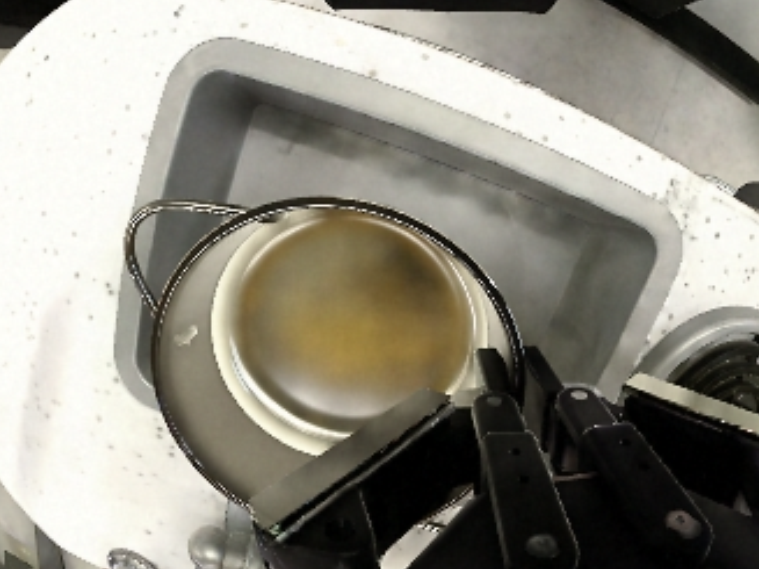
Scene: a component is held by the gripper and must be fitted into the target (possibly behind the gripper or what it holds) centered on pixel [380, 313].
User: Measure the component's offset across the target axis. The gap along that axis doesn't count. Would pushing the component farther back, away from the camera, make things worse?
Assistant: Yes

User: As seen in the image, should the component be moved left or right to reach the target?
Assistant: Right
